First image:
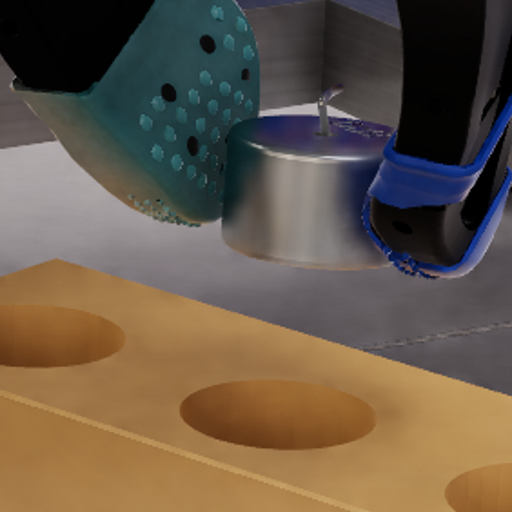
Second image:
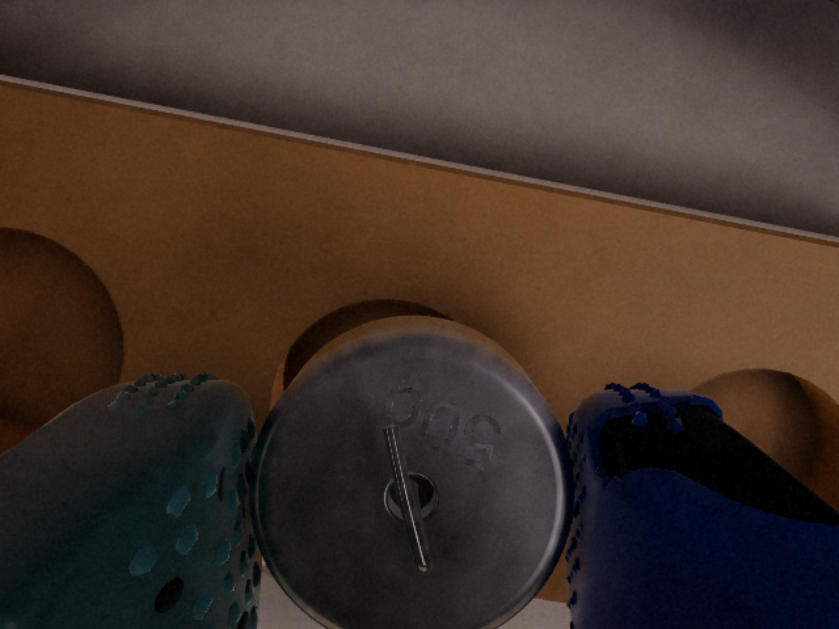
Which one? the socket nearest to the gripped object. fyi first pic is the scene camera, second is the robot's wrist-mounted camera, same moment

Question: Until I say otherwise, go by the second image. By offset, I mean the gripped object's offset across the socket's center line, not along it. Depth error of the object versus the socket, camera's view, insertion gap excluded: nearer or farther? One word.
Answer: nearer
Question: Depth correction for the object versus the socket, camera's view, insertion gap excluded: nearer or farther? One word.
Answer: farther
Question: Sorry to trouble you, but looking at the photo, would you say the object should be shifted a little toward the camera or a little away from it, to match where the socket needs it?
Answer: away
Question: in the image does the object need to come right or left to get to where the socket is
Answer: left
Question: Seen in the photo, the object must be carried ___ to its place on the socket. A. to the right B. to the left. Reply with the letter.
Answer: B
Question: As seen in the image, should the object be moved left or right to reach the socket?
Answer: Left
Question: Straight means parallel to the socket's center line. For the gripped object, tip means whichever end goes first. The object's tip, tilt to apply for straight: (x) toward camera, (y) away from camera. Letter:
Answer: x
